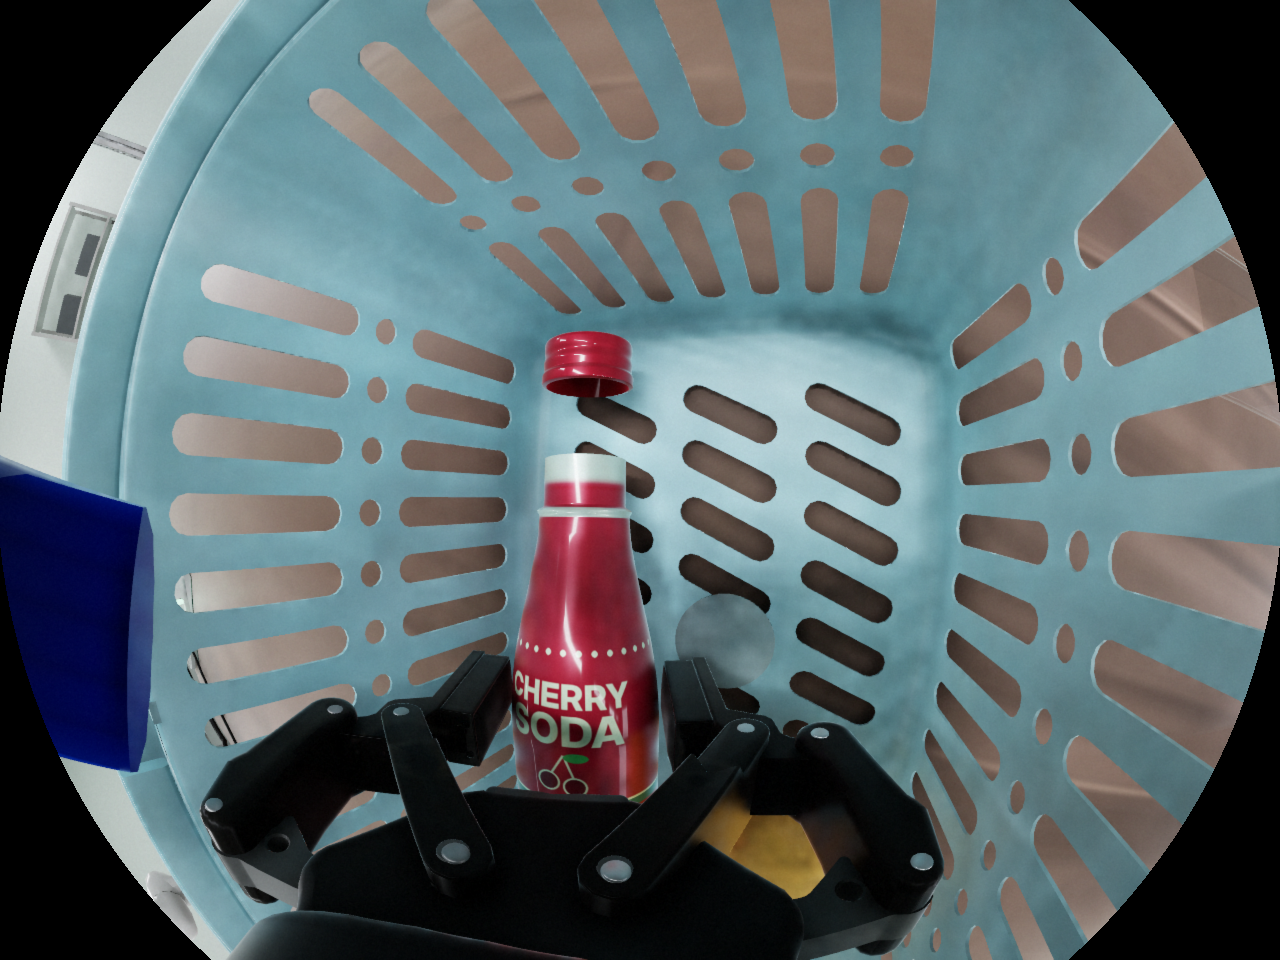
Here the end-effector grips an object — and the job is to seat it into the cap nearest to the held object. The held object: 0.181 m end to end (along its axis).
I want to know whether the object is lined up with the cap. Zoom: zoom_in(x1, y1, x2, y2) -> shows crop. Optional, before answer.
zoom_in(350, 340, 800, 790)
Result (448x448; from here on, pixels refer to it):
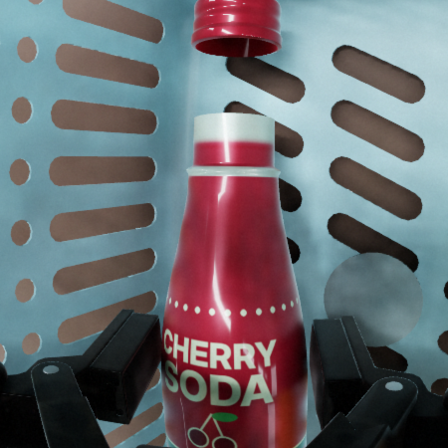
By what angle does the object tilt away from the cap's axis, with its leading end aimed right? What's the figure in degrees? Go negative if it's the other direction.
1
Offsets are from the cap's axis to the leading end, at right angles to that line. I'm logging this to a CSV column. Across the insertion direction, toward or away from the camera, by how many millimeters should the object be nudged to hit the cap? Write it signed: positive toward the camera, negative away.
3.0
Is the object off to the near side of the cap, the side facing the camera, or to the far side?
far
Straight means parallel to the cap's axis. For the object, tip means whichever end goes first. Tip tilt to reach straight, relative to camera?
5° toward the camera.
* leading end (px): [234, 119]
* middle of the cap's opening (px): [236, 48]
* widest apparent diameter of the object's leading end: 80 px
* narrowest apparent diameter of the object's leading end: 13 px
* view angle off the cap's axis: 76°
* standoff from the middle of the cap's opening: 0.0255 m
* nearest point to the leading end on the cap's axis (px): [234, 119]
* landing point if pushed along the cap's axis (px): [235, 50]
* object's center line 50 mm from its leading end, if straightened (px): [234, 258]
